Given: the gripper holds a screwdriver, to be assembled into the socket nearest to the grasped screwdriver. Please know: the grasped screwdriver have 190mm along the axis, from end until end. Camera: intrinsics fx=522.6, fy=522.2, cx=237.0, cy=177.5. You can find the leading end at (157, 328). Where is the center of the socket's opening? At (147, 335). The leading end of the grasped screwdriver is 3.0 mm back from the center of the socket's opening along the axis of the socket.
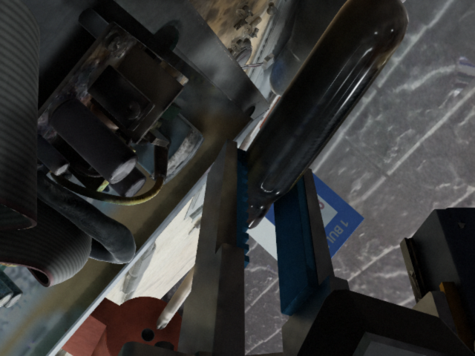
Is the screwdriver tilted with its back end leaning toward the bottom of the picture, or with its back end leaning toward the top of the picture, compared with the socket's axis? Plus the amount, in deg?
4° up
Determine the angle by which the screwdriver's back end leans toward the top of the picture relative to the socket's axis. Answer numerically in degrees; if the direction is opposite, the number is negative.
4
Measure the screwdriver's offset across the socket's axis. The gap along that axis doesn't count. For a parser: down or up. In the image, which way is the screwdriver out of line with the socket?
up
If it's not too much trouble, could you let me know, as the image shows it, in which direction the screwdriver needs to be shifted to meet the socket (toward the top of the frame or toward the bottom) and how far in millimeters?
Toward the bottom of the frame, 2.9 mm
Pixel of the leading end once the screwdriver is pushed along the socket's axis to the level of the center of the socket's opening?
(156, 330)
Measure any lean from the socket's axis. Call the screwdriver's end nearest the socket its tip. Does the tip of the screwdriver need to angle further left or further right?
Further right
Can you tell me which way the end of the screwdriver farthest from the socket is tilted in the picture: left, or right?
Right
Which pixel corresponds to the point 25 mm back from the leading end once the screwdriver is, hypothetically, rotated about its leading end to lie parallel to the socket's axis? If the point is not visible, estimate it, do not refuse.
(172, 308)
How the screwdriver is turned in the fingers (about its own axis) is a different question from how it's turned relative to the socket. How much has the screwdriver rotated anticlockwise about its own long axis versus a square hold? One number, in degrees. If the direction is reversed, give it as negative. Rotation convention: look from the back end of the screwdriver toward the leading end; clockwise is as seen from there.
8
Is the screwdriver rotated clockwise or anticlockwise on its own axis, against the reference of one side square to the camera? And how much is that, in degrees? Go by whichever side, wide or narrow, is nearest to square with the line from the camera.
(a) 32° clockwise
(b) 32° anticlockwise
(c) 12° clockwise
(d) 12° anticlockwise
b
